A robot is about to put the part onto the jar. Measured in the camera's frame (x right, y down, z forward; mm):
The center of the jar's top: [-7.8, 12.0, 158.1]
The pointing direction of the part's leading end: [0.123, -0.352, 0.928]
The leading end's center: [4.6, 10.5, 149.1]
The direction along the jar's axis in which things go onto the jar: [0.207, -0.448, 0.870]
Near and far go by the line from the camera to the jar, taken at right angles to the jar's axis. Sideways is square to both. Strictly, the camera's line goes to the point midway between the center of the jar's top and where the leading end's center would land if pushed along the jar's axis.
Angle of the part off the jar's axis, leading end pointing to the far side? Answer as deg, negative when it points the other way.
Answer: 8
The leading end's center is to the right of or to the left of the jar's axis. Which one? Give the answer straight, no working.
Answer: Right
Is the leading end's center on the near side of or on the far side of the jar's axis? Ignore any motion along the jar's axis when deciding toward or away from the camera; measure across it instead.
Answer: Near side
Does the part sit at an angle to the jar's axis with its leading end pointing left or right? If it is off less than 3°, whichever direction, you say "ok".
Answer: ok
